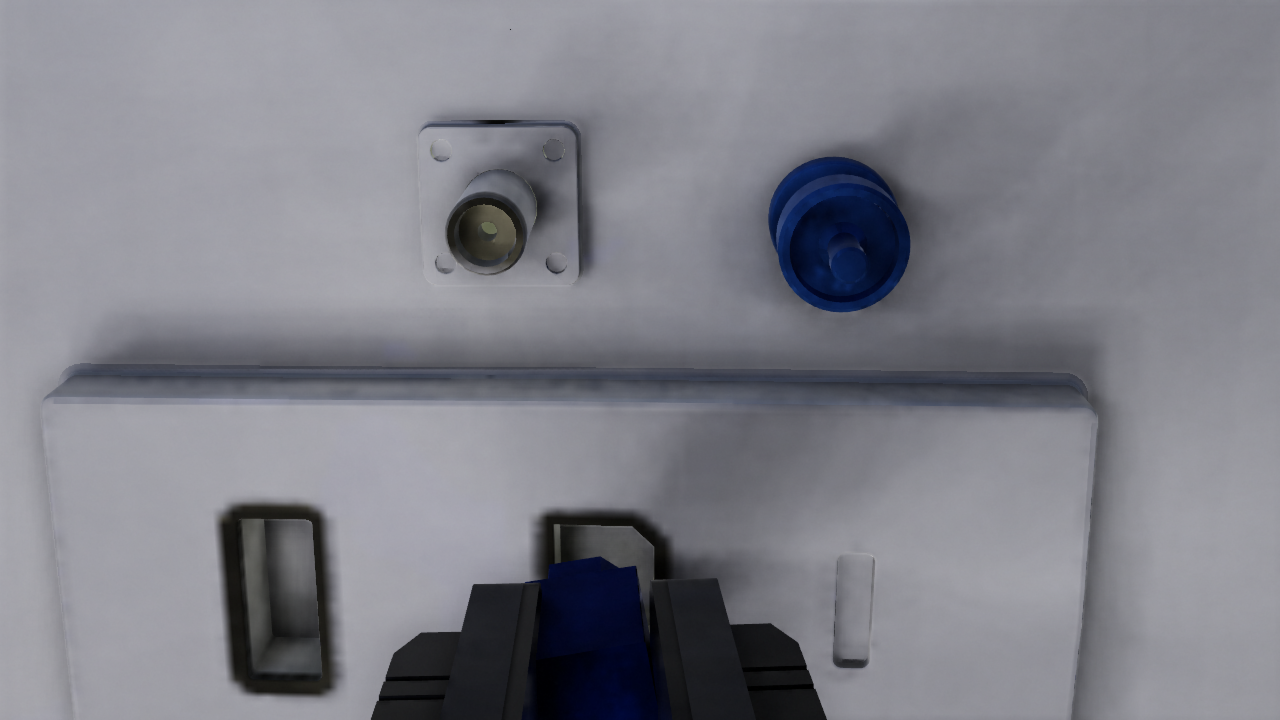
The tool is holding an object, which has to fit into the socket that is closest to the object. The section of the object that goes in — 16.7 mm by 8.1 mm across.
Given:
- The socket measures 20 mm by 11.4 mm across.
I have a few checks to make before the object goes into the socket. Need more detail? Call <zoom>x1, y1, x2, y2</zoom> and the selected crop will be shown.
<zoom>420, 410, 730, 720</zoom>
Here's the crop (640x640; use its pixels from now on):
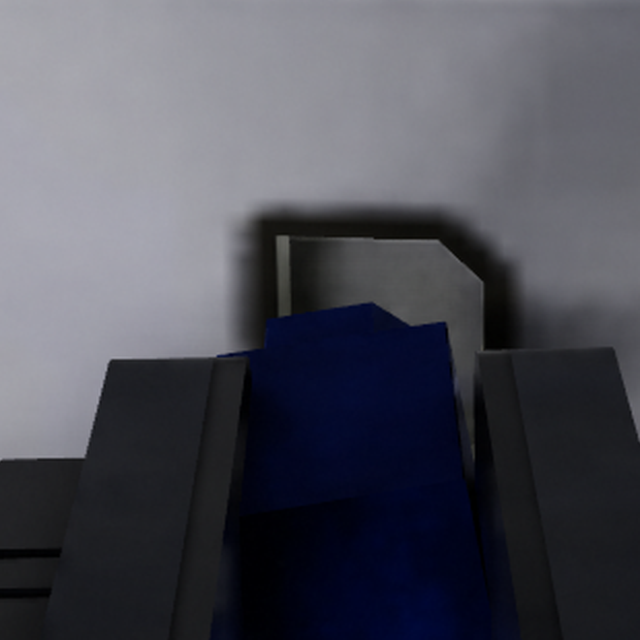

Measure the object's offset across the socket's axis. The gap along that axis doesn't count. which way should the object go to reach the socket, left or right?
right

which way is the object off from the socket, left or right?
left

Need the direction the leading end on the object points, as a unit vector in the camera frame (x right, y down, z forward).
[-0.05, -0.29, 0.95]

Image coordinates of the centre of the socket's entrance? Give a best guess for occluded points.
(380, 406)

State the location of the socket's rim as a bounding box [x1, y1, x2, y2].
[275, 237, 484, 569]

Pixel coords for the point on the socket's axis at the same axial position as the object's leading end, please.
(377, 436)

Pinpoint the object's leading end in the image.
(363, 445)

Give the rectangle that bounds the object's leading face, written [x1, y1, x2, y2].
[265, 300, 453, 589]

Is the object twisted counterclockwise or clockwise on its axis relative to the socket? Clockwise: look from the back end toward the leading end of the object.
counterclockwise

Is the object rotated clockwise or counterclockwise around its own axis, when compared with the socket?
counterclockwise

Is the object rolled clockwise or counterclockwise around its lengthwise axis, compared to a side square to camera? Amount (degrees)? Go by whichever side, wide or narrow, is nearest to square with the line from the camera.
7° counterclockwise

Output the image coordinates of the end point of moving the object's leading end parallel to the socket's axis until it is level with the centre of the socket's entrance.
(367, 414)

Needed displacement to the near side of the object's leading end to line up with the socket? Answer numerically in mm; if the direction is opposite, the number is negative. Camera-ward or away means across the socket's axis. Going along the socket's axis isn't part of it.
0.6

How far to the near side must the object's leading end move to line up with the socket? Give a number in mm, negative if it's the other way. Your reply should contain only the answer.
0.6

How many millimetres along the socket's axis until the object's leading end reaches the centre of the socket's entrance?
3.7 mm

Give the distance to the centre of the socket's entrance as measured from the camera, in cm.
17.7 cm
